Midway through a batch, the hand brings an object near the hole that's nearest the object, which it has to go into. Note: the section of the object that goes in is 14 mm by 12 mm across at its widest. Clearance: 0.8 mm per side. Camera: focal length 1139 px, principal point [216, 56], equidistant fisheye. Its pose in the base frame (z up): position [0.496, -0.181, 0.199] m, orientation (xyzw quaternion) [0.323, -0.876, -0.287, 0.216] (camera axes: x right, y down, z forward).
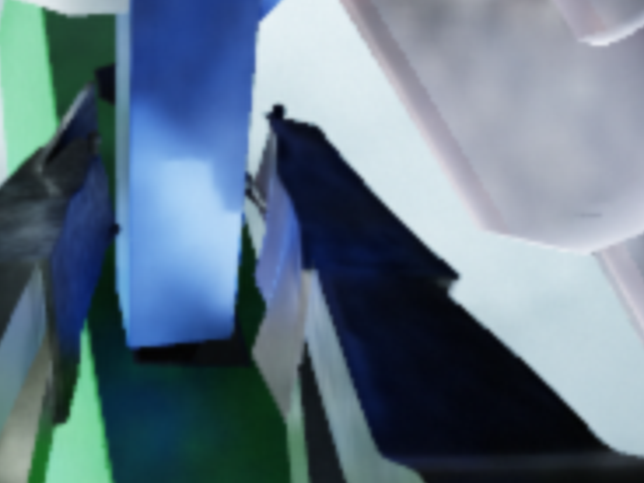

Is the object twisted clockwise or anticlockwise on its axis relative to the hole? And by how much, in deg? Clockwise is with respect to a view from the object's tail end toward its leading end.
2° clockwise
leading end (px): [173, 312]

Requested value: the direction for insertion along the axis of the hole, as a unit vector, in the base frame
[-0.45, 0.89, 0.00]
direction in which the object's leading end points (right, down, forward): [-0.05, 0.84, 0.55]

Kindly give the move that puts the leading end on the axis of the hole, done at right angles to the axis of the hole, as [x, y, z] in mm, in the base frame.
[-3.0, -1.5, -1.9]
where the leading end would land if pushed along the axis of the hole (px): [164, 333]
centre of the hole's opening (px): [184, 323]
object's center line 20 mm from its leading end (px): [177, 201]

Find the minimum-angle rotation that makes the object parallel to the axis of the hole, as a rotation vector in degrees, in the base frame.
[-6, -3, -13]

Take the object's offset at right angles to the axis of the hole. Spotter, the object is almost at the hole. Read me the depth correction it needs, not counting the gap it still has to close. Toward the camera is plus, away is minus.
-3 mm

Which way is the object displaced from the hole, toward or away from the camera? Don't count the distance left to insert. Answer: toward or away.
toward

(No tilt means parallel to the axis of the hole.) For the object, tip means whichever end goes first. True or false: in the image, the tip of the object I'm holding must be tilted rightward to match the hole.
False
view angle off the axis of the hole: 42°

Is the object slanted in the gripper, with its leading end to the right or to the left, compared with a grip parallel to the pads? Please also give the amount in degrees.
0°

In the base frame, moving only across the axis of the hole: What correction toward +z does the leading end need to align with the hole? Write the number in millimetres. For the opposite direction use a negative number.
-2
